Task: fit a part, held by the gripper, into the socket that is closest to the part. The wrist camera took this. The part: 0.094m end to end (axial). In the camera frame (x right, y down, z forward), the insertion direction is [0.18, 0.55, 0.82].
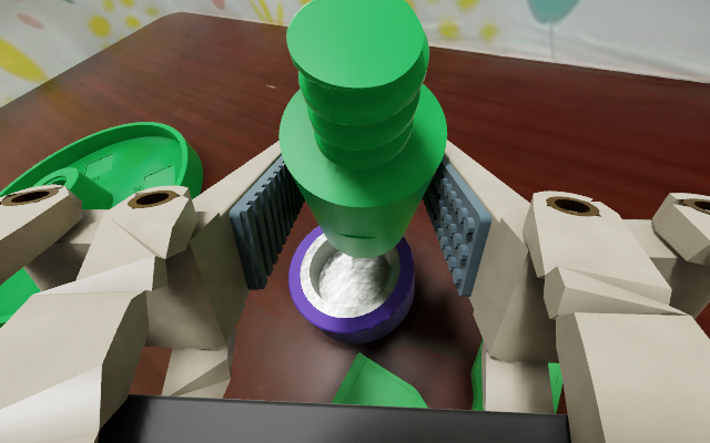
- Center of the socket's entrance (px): x=348, y=265
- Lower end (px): x=363, y=214
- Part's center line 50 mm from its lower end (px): x=362, y=162
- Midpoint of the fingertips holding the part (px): x=363, y=165

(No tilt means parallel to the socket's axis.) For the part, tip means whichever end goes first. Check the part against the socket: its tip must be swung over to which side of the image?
Right

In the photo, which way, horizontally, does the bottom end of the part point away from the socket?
Left

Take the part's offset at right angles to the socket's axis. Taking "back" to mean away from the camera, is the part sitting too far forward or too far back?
too far back

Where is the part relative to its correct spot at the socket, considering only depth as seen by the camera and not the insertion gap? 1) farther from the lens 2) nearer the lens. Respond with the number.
1

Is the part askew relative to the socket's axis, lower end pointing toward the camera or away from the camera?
Away

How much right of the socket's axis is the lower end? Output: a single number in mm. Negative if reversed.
16

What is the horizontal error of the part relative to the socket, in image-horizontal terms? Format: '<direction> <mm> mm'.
right 16 mm
